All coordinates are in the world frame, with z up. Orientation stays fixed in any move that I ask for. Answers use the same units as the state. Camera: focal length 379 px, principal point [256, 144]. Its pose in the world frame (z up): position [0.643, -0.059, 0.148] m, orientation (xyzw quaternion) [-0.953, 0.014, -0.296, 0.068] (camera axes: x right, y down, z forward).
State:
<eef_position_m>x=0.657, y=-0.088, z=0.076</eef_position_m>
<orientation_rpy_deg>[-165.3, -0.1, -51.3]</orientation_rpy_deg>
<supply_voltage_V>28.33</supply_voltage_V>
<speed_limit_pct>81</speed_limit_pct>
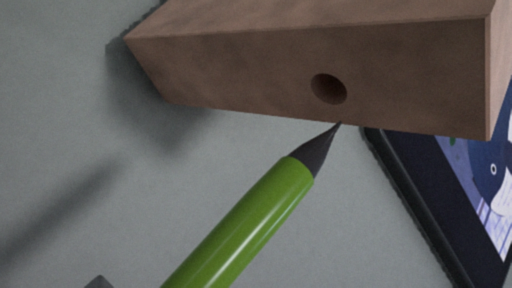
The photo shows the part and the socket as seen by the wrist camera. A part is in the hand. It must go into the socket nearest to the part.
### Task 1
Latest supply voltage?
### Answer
28.33 V
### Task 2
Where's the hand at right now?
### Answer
x=0.657, y=-0.088, z=0.076
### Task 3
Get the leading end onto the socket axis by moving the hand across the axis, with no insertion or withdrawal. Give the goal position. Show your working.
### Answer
Now at x=0.657, y=-0.088, z=0.076
Move by x=-0.004, y=0.004, z=-0.005
x: 0.657 - 0.004 = 0.653
y: -0.088 + 0.004 = -0.084
z: 0.076 - 0.005 = 0.071
Final answer: x=0.653, y=-0.084, z=0.071
